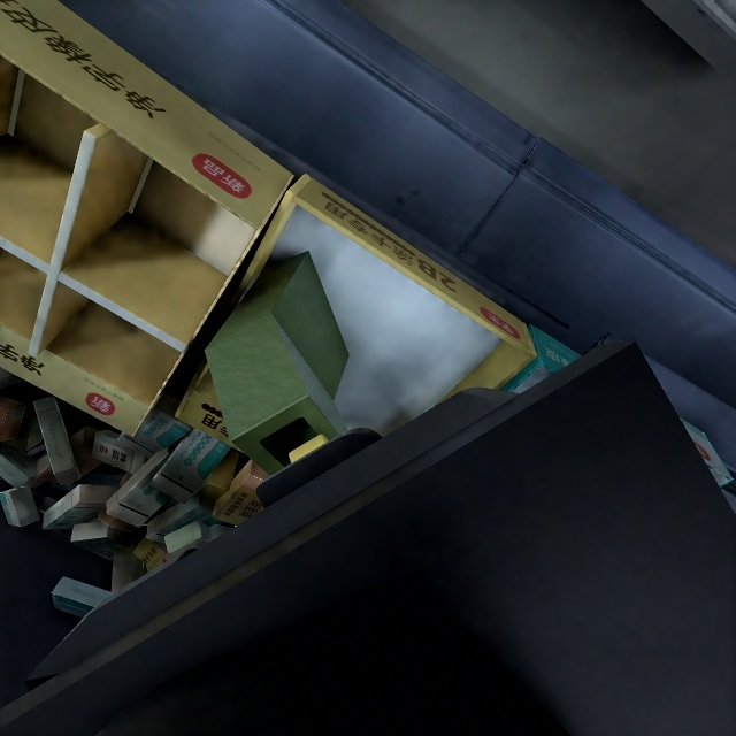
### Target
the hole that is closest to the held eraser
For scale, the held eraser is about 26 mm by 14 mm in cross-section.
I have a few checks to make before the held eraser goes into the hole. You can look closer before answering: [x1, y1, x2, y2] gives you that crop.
[220, 370, 380, 530]
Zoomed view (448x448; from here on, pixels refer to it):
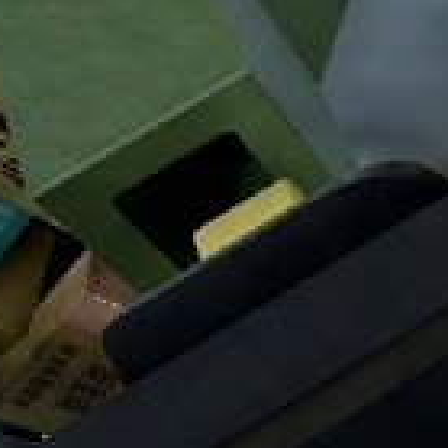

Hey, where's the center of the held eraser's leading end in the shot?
[282, 254]

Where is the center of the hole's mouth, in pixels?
[221, 220]

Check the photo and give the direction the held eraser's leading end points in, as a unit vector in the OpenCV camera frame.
[-0.37, -0.58, 0.73]

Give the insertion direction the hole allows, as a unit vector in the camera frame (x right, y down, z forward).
[-0.39, -0.64, 0.67]

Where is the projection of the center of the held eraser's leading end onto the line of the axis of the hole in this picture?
[232, 246]

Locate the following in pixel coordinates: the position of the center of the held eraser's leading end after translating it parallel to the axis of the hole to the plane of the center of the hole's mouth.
[271, 228]

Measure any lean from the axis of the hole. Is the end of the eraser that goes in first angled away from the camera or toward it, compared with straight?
away

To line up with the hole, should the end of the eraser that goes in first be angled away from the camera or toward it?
toward

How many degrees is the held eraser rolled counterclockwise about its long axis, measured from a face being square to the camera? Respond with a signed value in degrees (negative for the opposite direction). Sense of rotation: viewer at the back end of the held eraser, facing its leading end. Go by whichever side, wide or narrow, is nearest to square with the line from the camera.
10.9

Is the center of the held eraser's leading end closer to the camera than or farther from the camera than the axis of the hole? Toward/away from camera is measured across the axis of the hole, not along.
Farther

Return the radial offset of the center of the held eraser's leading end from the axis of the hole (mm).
8 mm
